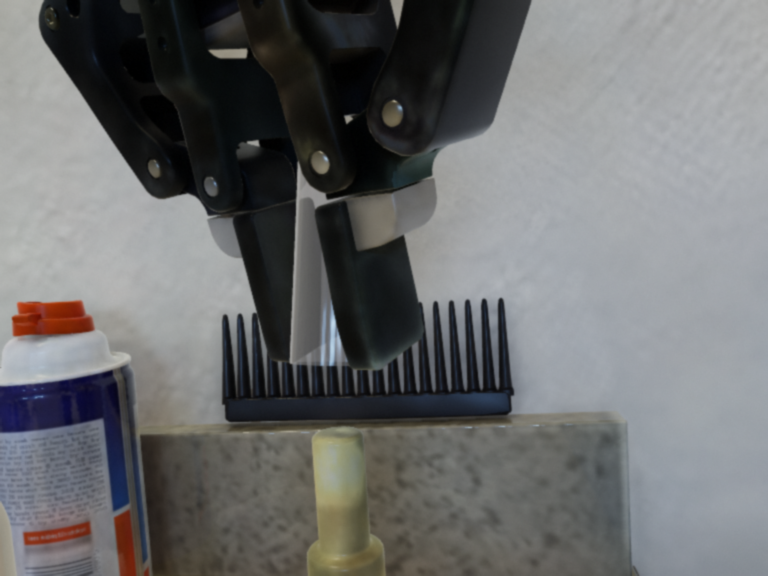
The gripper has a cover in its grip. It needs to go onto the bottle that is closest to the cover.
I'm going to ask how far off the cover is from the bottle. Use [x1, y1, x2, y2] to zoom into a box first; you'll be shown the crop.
[240, 280, 420, 460]
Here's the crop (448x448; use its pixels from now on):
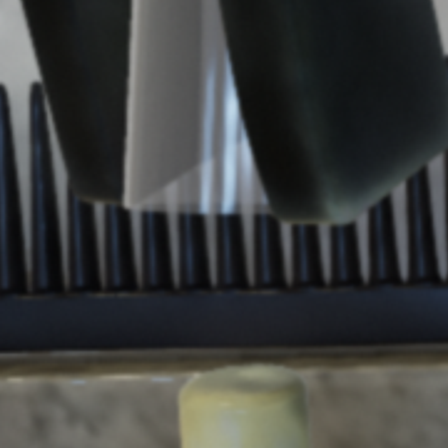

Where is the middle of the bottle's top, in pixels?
[242, 380]

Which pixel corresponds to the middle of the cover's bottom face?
[237, 208]

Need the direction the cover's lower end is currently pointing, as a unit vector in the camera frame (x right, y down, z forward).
[-0.01, 1.00, -0.08]

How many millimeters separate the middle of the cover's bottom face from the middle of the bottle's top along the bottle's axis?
15.9 mm

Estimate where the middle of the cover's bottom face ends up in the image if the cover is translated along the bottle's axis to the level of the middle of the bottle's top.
[248, 372]

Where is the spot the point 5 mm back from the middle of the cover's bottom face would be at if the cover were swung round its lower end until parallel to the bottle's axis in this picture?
[233, 156]

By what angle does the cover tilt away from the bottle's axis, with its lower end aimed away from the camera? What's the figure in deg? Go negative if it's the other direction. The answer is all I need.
-8.4

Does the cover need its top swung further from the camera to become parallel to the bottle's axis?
no

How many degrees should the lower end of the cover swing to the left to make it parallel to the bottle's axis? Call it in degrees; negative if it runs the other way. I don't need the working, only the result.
-5.0

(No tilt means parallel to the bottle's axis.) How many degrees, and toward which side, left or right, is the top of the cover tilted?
5.0 degrees, right

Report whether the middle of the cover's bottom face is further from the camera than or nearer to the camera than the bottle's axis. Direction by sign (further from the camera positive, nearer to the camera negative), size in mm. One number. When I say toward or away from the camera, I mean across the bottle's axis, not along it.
2.4

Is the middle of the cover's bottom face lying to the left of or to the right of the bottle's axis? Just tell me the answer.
right

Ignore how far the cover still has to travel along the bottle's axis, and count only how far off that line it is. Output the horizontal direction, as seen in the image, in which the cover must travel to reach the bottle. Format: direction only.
left

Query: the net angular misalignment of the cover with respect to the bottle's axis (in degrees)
9.8 degrees
